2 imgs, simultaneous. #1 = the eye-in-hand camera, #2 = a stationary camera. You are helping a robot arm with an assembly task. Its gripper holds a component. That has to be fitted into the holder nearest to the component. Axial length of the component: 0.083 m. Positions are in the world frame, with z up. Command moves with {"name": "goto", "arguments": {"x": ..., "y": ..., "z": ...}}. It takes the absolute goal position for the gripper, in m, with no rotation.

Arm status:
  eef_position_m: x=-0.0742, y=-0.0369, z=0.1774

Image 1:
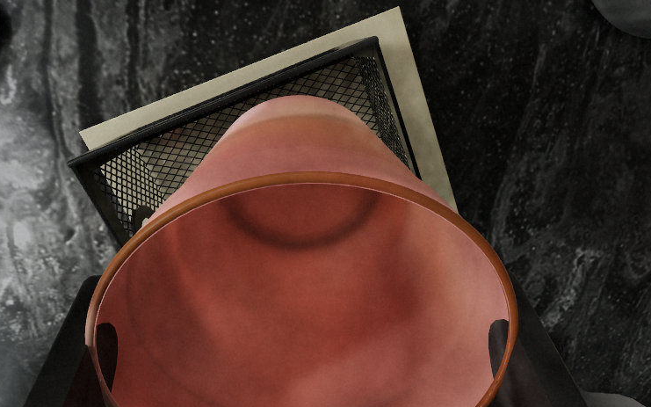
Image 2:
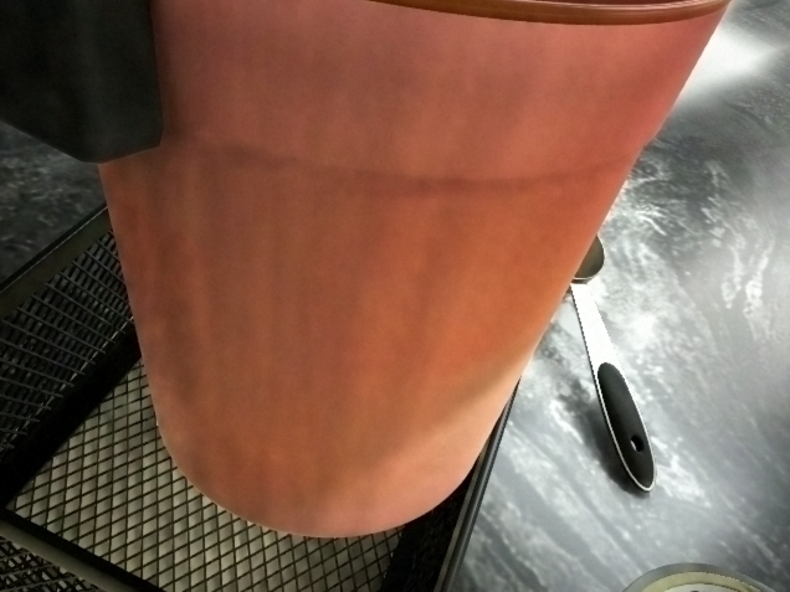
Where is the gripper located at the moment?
x=-0.0742, y=-0.0369, z=0.1774
